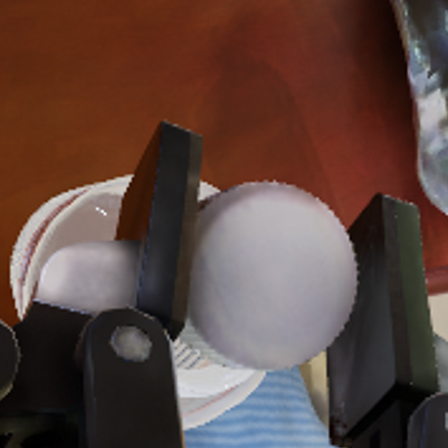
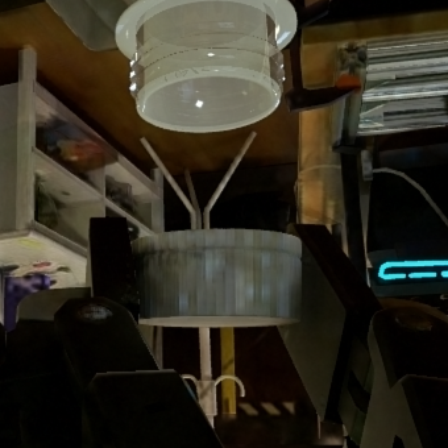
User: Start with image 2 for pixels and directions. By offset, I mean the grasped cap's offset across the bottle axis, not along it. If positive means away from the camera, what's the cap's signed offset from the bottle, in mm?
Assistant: +10.6 mm

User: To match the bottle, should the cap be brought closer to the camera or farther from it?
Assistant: Closer

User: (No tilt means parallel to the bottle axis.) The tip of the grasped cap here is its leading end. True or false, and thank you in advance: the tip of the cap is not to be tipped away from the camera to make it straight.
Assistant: False
